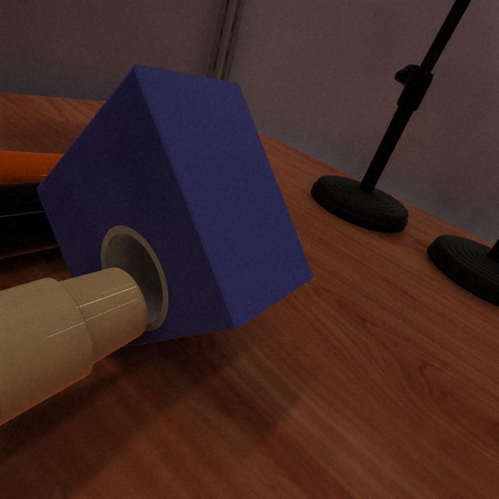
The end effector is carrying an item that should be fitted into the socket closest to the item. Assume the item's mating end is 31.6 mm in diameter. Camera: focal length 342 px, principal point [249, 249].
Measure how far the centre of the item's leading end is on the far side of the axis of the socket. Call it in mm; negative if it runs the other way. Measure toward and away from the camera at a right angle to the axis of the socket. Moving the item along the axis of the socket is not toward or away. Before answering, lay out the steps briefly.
Leading end at [126, 301], socket at [131, 279]
Gap along the axis ≈ 2.8 mm
Pushed straight in, it lands at [133, 298]
Its miss has a component of 5.6 px further from the camera
Scale that way ≈ 1.51 px/mm
Offset = 5.6 / 1.51 = 3.7 mm
Answer: +3.7
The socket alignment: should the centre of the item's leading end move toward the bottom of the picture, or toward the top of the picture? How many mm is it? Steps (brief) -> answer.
Leading end at [126, 301], socket at [131, 279]
Gap along the axis ≈ 2.8 mm
Pushed straight in, it lands at [133, 298]
Its miss has a component of 18.2 px toward the bottom of the picture
Scale that way ≈ 2.9 px/mm
Offset = 18.2 / 2.9 = 6.3 mm
Answer: 6.3 mm up
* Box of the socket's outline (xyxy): [104, 233, 162, 323]
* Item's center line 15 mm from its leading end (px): [83, 319]
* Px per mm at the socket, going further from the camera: 1.5
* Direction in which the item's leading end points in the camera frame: [0.60, -0.25, 0.76]
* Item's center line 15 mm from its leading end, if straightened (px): [83, 319]
